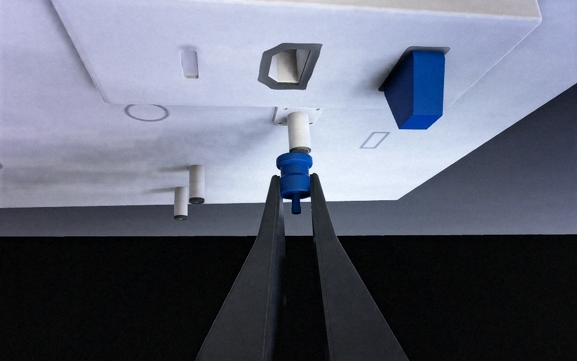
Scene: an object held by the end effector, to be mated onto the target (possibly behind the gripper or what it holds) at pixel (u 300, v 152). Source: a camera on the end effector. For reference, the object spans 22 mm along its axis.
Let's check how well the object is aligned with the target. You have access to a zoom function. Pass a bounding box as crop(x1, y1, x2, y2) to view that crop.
crop(240, 140, 340, 240)
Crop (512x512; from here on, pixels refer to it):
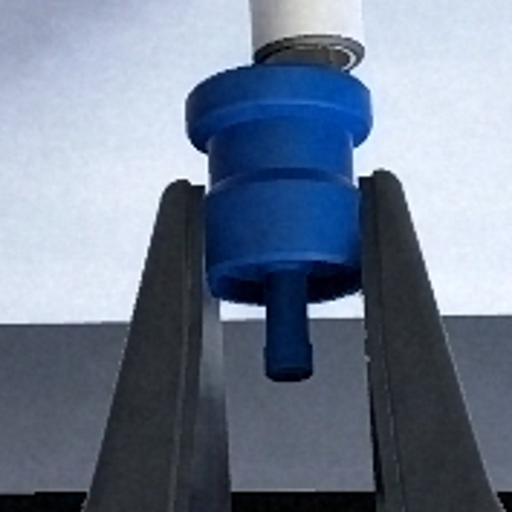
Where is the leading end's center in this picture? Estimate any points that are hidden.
(278, 95)
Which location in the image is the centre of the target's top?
(309, 62)
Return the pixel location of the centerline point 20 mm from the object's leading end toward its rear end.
(288, 354)
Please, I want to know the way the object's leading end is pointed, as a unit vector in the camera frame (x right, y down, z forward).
[-0.03, -0.95, 0.32]
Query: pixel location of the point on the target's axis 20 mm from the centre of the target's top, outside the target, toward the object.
(328, 323)
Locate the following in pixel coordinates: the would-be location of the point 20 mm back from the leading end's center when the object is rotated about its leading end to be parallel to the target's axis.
(296, 355)
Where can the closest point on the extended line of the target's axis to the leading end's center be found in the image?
(310, 84)
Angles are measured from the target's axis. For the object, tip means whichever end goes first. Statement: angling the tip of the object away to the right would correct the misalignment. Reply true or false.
false
